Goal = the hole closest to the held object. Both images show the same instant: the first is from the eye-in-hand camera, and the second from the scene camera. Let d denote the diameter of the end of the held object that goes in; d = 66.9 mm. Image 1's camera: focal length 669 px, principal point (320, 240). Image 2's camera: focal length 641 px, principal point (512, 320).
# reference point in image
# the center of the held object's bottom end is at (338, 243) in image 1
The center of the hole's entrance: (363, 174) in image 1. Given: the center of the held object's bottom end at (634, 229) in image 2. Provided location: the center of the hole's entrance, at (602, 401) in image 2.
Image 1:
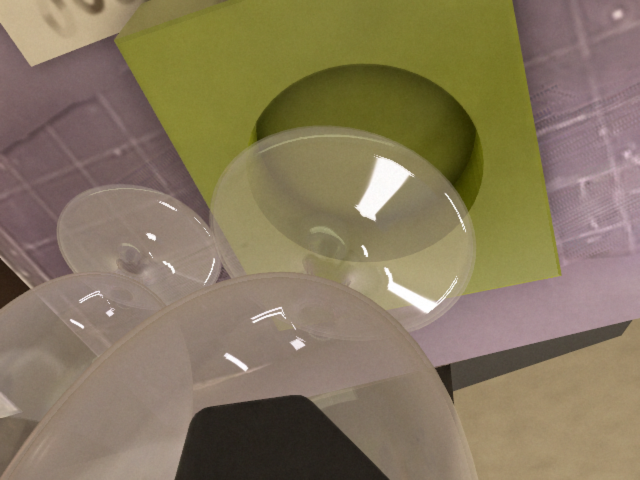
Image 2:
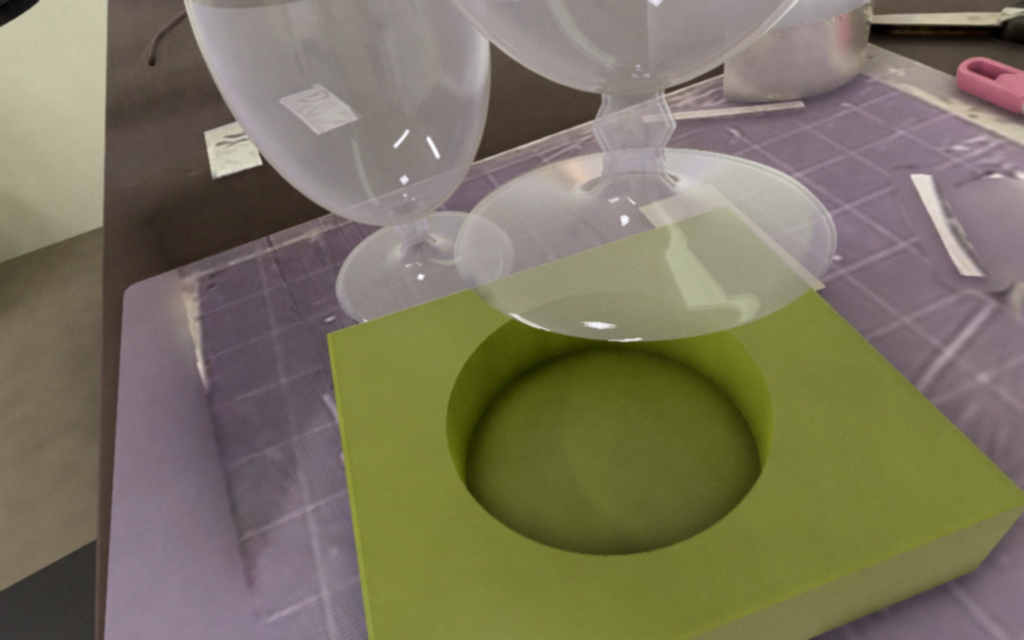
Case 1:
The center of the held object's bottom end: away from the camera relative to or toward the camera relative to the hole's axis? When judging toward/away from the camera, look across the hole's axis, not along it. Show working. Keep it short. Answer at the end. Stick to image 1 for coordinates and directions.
Image 1: leading end at (338, 243), hole at (363, 174)
Image 2: leading end at (634, 229), hole at (602, 401)
Let g be the gap along the axis, d the offset away from image 1's camera, and s the offset to the right in image 1
s ≈ -5.6 mm
In image 1 it looks 17.5 mm out along the axis: 0.56 g + 0.83 d + 0.02 s = 17.5
In image 2 it looks 8.4 mm across the axis (right is positive): -1.0 d - 0.03 s = 8.4
Solving: g = 43.7 mm, d = -8.2 mm
=> Toward
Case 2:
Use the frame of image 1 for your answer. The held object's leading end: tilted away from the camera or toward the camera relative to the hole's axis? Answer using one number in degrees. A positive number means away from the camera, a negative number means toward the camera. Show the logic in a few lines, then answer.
Leading end at (338, 243)
30 mm back along its center line: (312, 329)
If it were straight, that would be at (331, 333)
The difference has a component of 1.8 px toward the camera
At about 3.16 px/mm, that's 1.8 / 3.16 = 0.6 mm
Its rear end leans asin(0.6 / 30) = 1° that way, so its leading end points away from the camera
=> 1
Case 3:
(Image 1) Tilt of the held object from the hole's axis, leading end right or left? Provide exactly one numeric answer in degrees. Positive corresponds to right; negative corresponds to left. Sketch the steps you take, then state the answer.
Leading end at (338, 243)
30 mm back along its center line: (312, 329)
If it were straight, that would be at (331, 333)
The difference has a component of 19.1 px left
At about 4.65 px/mm, that's 19.1 / 4.65 = 4.1 mm
Its rear end leans asin(4.1 / 30) = 8° that way, so its leading end points right
=> 8
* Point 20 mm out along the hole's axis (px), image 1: (361, 213)
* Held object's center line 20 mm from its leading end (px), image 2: (633, 122)
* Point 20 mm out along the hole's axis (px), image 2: (597, 341)
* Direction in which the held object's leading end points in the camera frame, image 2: [0.12, 0.79, 0.60]
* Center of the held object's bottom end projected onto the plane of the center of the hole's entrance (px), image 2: (637, 380)
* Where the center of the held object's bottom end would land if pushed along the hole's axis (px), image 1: (346, 150)
